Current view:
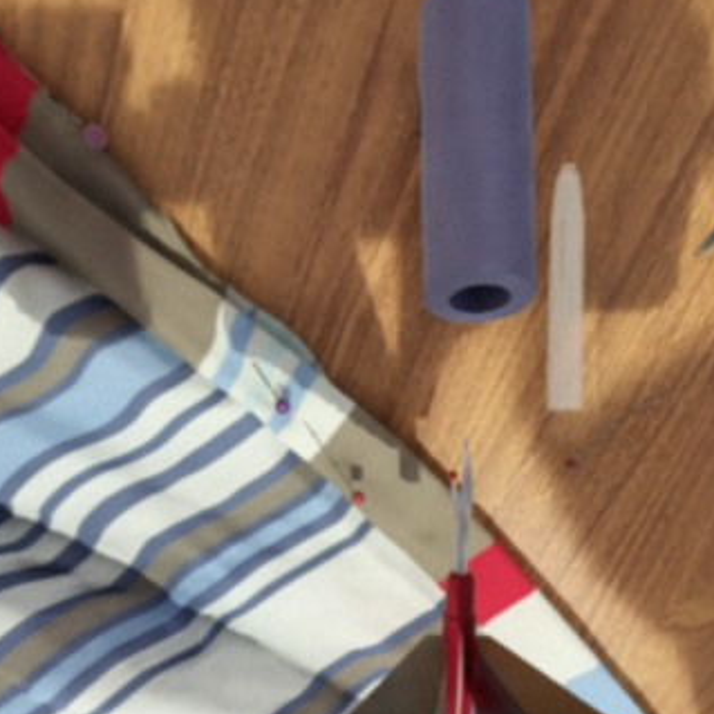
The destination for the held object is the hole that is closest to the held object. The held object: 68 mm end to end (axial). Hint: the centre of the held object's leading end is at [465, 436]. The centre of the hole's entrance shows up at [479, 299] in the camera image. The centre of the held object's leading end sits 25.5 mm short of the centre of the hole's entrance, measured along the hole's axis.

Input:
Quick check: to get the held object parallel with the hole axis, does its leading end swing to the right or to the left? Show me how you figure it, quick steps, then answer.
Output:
Leading end at [465, 436]
50 mm back along its center line: [458, 669]
If it were straight, that would be at [471, 698]
The difference has a component of 13.9 px to the left
At about 4.95 px/mm, that's 13.9 / 4.95 = 2.8 mm
Its tail end leans asin(2.8 / 50) = 3° that way, so its leading end points to the right
=> Left

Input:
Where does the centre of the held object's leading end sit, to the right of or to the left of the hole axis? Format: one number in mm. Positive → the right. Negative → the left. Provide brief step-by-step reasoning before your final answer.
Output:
Leading end at [465, 436], hole at [479, 299]
Gap along the axis ≈ 25.5 mm
Pushed straight in, it lands at [463, 305]
Its miss has a component of 16.3 px to the left
Scale that way ≈ 5.28 px/mm
Offset = 16.3 / 5.28 = 3.1 mm
=> -3.1

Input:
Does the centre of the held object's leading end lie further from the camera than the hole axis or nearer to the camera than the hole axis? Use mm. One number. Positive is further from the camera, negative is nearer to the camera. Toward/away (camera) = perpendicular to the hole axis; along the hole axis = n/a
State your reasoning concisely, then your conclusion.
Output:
Leading end at [465, 436], hole at [479, 299]
Gap along the axis ≈ 25.5 mm
Pushed straight in, it lands at [463, 305]
Its miss has a component of 3.9 px further from the camera
Scale that way ≈ 2.36 px/mm
Offset = 3.9 / 2.36 = 1.7 mm
=> 1.7

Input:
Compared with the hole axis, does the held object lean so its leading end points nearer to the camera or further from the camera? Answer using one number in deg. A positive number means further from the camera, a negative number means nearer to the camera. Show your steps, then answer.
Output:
If it were straight, the held object would be seen about 80° from end-on
It's seen about 95° from end-on
Its tail end leans 95 - 80 = 15° further from the camera, so its leading end points nearer to the camera
=> -15

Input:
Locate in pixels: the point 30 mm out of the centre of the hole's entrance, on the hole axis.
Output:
[482, 457]

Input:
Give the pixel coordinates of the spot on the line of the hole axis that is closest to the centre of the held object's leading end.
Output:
[482, 434]
